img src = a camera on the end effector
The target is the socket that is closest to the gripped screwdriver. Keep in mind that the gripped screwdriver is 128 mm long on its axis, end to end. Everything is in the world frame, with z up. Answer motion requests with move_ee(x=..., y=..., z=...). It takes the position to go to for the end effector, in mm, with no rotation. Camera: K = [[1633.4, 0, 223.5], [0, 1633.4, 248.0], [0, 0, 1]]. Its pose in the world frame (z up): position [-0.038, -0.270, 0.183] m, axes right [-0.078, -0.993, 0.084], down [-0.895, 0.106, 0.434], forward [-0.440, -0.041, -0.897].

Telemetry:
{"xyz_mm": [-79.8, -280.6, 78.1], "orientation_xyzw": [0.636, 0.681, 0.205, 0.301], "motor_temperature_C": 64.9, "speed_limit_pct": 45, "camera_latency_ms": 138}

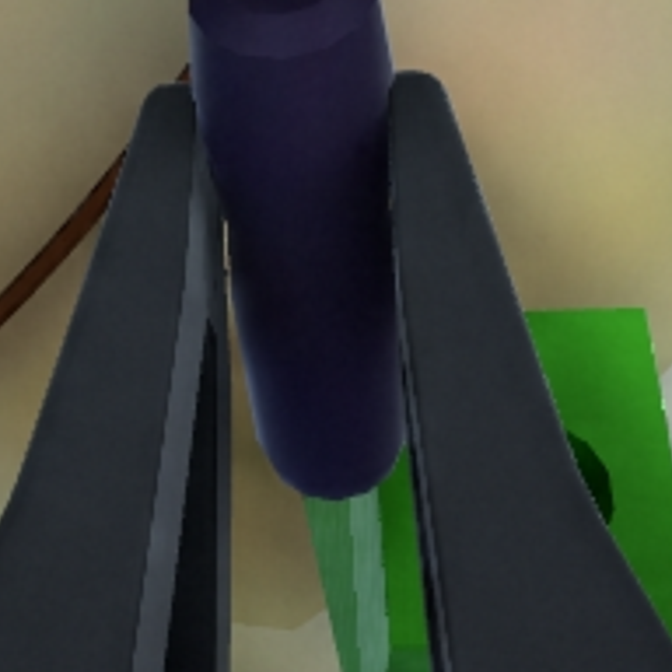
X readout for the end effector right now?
-79.8
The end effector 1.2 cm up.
move_ee(x=-79.8, y=-280.6, z=90.1)
